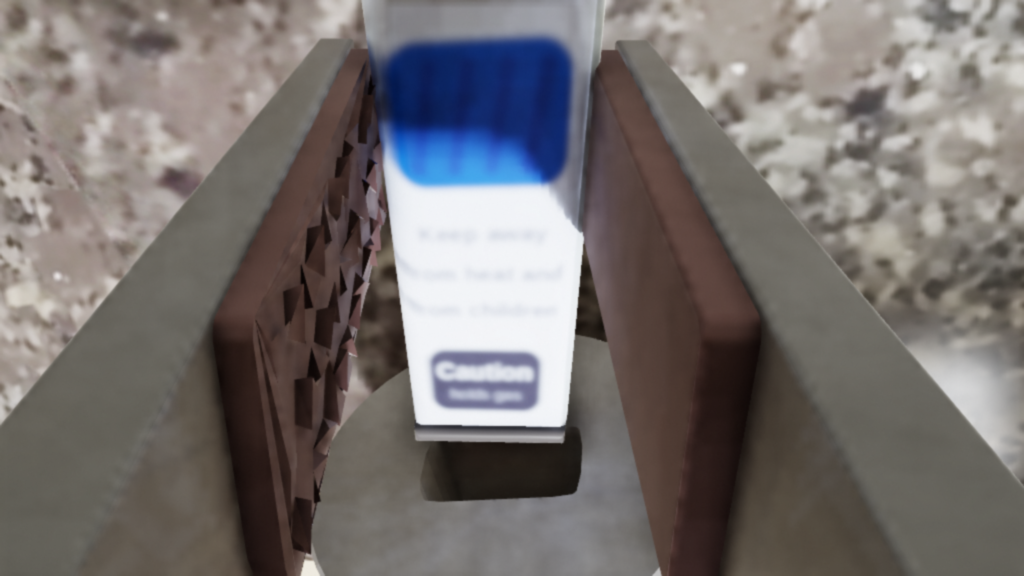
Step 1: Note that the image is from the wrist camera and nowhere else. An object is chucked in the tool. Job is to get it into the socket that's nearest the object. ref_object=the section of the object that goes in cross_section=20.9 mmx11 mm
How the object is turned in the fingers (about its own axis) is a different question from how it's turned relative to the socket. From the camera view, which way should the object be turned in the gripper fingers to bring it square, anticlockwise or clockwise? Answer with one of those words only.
anticlockwise
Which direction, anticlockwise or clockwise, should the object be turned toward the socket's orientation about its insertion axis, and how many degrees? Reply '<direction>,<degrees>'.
clockwise,6
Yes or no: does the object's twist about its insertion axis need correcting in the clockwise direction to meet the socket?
Yes
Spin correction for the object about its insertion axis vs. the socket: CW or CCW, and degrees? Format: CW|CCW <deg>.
CW 6
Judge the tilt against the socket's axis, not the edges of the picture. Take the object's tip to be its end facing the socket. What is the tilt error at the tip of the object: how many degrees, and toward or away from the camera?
3° away from the camera
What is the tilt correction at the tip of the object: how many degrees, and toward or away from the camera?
3° toward the camera
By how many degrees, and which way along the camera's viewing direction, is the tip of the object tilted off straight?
3° away from the camera
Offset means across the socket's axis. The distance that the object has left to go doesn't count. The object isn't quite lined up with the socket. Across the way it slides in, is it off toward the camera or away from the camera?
away
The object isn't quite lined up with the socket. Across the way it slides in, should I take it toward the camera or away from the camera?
toward
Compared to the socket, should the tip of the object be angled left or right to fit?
Right.
